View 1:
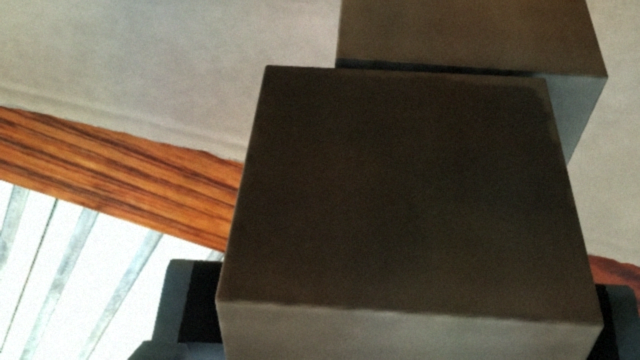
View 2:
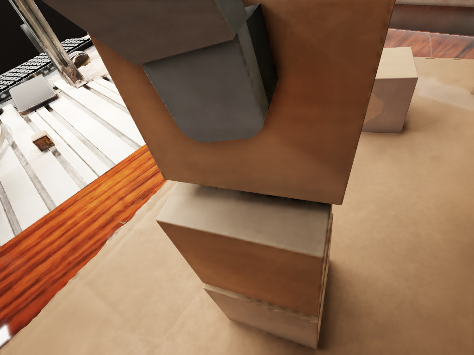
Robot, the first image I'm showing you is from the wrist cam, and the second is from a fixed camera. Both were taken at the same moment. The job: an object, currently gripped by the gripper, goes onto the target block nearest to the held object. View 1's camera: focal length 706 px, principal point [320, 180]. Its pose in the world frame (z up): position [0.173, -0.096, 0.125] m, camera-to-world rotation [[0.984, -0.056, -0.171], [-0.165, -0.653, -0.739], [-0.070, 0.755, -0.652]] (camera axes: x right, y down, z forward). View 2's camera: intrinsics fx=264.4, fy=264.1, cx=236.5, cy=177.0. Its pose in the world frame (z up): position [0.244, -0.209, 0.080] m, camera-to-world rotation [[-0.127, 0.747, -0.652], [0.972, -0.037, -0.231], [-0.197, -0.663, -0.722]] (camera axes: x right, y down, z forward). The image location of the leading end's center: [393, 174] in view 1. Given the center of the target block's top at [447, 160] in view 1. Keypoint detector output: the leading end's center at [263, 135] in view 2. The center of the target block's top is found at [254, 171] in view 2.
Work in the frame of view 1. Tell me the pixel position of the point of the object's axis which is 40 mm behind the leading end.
[392, 317]
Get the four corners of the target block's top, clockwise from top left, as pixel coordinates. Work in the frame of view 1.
[332, 56], [611, 76], [535, 241], [321, 224]
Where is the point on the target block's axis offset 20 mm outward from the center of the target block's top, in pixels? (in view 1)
[451, 226]
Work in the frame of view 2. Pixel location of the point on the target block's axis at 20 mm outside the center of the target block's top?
[244, 130]
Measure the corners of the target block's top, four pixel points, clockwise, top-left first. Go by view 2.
[213, 121], [342, 126], [324, 258], [152, 221]
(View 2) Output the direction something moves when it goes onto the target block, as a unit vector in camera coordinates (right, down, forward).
[0.20, 0.66, 0.72]
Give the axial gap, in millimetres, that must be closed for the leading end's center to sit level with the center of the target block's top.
6.6 mm
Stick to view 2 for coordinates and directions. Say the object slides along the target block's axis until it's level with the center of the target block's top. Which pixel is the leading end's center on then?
[265, 148]
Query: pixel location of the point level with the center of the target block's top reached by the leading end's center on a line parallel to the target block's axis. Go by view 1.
[393, 153]
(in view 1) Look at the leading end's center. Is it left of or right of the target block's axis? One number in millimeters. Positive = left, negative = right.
12.9
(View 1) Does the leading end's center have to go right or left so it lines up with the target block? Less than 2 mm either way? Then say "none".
right
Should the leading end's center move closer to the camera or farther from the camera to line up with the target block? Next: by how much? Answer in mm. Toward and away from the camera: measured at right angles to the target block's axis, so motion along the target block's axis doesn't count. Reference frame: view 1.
farther, 3.1 mm
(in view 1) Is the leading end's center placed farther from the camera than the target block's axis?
no
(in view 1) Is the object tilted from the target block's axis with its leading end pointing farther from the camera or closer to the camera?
farther
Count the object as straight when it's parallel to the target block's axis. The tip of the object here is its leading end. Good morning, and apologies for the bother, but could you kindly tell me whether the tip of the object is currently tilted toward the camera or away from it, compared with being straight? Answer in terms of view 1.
Away
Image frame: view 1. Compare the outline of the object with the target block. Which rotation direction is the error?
Counterclockwise
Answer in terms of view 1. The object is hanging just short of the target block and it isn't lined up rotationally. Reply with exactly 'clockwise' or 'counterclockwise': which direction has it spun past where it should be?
counterclockwise
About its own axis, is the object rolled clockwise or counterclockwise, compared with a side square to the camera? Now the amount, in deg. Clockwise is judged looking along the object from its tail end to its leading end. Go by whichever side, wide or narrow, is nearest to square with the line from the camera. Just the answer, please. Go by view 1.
clockwise, 4°
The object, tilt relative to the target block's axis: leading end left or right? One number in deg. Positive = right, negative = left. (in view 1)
0
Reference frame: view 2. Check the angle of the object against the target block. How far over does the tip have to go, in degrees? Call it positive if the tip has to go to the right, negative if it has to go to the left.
+3°
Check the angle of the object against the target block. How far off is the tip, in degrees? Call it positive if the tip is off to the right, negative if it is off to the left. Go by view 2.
-3°
